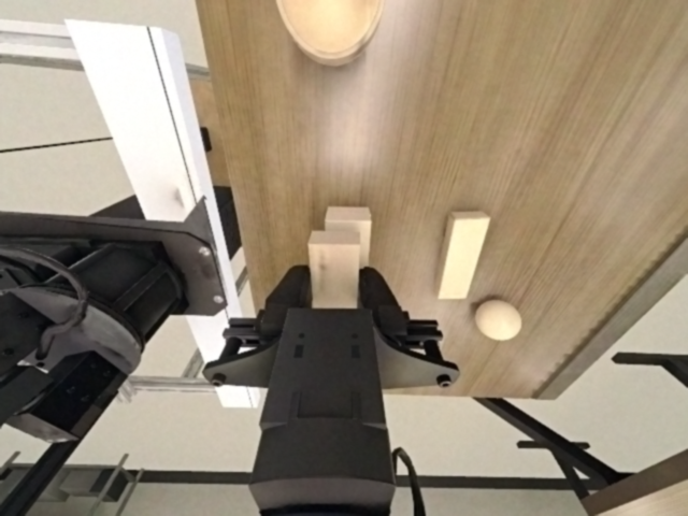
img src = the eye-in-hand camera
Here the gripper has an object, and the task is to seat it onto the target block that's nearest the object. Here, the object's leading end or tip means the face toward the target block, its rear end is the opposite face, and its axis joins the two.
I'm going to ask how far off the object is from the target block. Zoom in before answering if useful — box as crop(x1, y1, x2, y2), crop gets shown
crop(240, 170, 410, 340)
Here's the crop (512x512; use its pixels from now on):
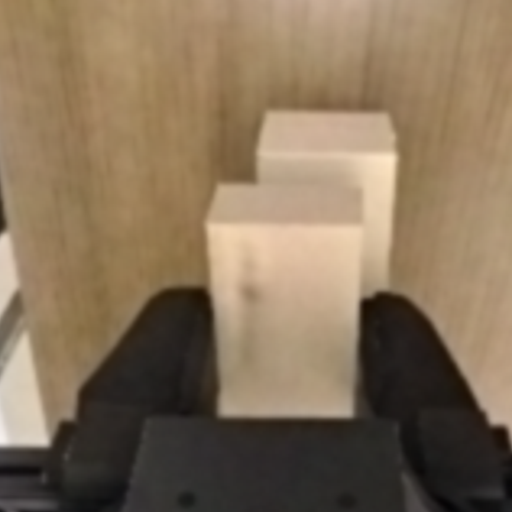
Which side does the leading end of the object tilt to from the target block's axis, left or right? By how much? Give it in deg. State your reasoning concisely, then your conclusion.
Leading end at x=289, y=309
10 mm back along its center line: x=287, y=339
If it were straight, that would be at x=287, y=339
The difference has a component of 0.4 px left
At about 4.92 px/mm, that's 0.4 / 4.92 = 0.1 mm
Its rear end leans asin(0.1 / 10) = 1° that way, so its leading end points right
Answer: 1 deg right
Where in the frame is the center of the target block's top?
x=325, y=274
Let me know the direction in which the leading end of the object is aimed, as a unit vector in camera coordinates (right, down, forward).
[0.00, -0.56, 0.83]
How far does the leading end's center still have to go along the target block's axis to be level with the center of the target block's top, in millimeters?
15.6 mm
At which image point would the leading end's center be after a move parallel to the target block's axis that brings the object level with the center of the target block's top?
x=290, y=269
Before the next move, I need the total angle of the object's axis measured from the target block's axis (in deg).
1
